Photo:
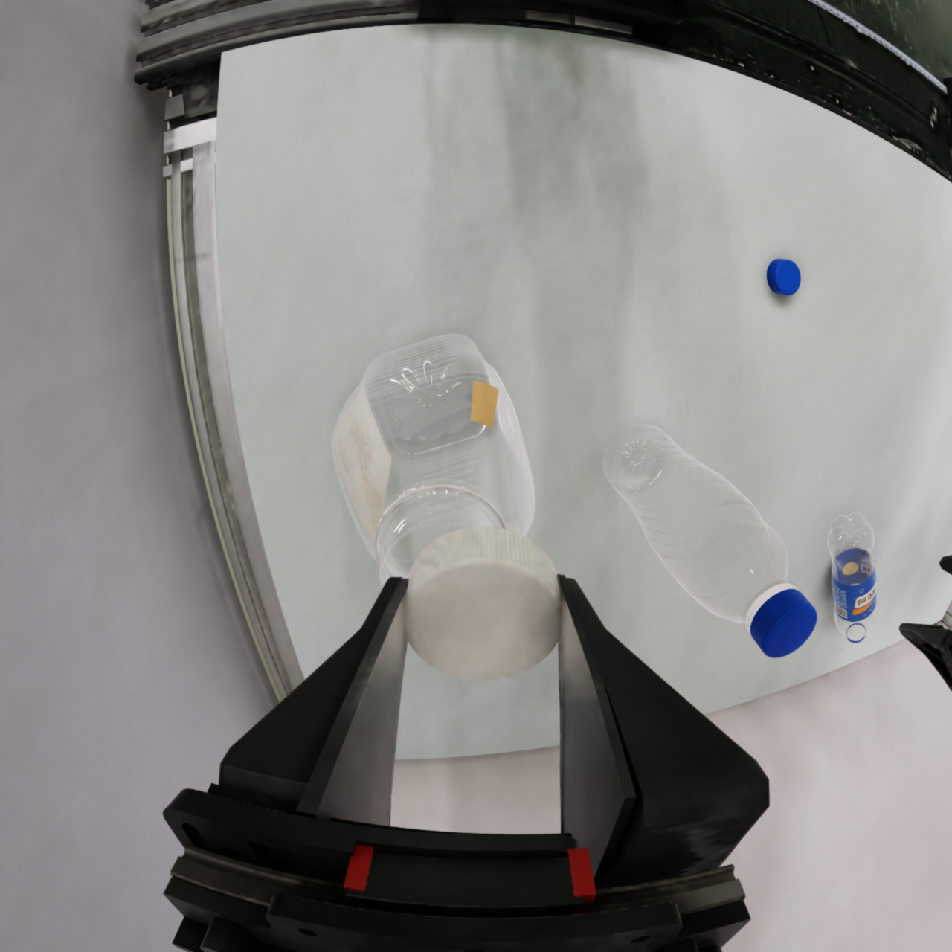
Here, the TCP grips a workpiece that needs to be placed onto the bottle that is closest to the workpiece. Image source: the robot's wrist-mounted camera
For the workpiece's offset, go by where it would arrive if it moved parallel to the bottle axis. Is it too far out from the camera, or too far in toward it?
Too far out from the camera, 3 mm.
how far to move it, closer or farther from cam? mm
closer, 3 mm
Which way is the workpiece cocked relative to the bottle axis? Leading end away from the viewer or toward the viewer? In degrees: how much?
away, 2 degrees
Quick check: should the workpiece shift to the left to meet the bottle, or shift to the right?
It should shift to the left.
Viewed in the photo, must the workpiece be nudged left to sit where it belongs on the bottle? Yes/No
Yes
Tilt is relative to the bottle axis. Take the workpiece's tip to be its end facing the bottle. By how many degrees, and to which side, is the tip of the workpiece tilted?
7° to the right
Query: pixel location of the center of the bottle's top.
(443, 576)
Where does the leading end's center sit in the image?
(483, 591)
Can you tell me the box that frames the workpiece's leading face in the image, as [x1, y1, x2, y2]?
[408, 526, 558, 646]
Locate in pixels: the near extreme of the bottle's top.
(434, 520)
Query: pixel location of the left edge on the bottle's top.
(379, 583)
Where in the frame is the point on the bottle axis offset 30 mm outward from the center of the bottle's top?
(449, 648)
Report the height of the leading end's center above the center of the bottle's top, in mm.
6 mm
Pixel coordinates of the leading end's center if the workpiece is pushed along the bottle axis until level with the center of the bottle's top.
(481, 580)
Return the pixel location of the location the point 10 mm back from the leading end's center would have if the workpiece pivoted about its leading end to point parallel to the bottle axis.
(487, 614)
